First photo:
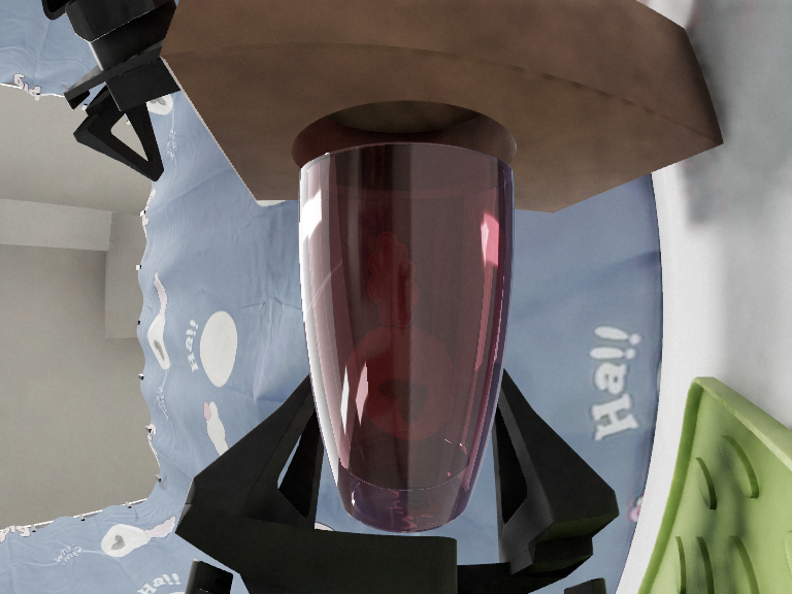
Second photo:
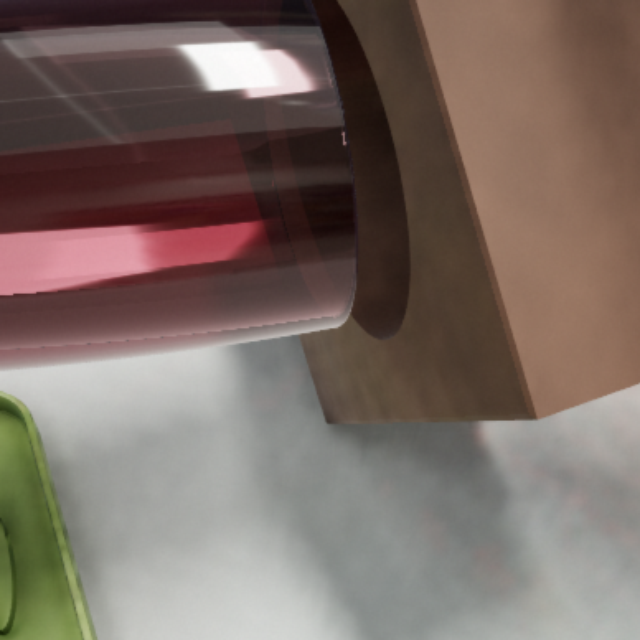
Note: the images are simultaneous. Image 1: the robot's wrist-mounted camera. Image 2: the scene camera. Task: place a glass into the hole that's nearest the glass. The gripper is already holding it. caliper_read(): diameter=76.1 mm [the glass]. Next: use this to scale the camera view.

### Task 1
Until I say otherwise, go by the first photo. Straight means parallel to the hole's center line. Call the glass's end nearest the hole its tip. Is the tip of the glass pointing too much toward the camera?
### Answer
Yes
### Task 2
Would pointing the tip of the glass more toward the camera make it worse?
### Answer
Yes
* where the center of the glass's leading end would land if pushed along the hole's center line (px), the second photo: (329, 153)
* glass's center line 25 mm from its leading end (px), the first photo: (406, 246)
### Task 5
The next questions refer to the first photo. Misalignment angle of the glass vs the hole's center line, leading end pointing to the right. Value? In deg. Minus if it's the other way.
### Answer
+1
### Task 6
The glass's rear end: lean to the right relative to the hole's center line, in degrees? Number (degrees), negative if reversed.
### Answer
-1
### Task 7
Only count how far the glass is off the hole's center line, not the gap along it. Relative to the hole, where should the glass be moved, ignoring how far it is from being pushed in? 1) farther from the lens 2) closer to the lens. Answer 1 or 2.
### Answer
2
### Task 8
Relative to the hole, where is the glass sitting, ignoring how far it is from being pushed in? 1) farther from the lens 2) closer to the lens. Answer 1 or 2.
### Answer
1
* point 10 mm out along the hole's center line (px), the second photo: (293, 179)
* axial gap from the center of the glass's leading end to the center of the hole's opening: 6.1 mm
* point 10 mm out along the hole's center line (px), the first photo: (404, 184)
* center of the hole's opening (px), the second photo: (337, 171)
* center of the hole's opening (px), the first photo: (404, 157)
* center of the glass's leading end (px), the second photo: (303, 158)
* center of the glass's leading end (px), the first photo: (406, 178)
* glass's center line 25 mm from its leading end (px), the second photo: (184, 168)
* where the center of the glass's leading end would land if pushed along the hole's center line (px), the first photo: (406, 162)
